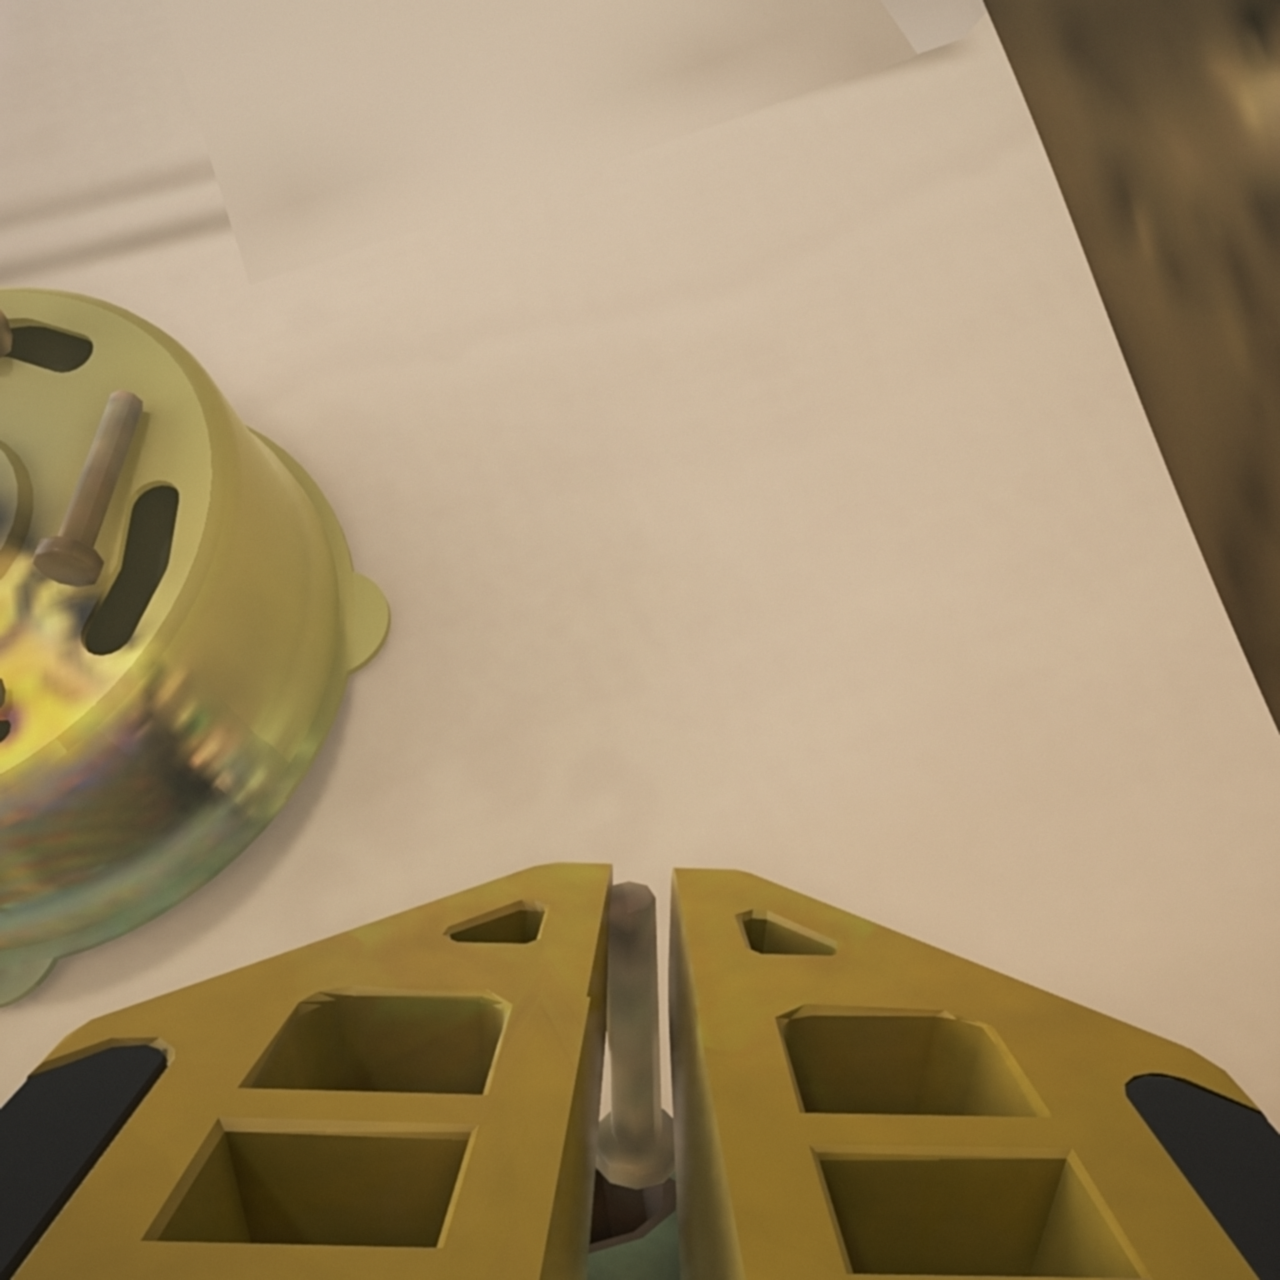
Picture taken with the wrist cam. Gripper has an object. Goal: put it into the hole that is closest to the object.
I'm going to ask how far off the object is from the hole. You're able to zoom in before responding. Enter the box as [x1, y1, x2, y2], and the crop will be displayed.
[370, 670, 960, 1260]
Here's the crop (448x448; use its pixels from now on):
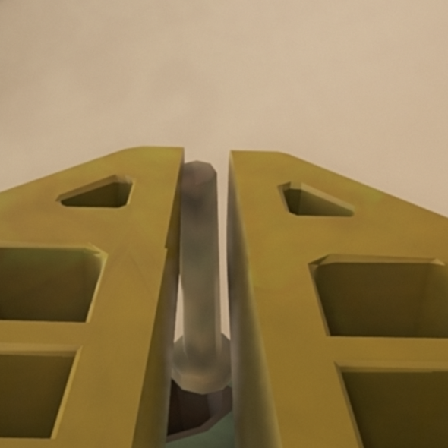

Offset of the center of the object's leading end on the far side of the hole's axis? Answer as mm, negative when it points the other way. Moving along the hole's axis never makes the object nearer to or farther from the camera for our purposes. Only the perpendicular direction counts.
-1

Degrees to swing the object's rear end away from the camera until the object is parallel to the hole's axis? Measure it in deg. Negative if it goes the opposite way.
+18

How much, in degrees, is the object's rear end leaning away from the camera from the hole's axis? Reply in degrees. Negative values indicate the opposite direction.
-18

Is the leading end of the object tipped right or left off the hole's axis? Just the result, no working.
Left
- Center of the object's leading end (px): [203, 369]
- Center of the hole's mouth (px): [171, 405]
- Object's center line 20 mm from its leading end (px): [197, 207]
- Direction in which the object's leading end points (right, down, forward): [0.03, 0.91, 0.42]
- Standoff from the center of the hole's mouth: 3 mm
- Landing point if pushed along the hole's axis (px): [208, 401]
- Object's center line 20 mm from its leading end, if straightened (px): [174, 178]
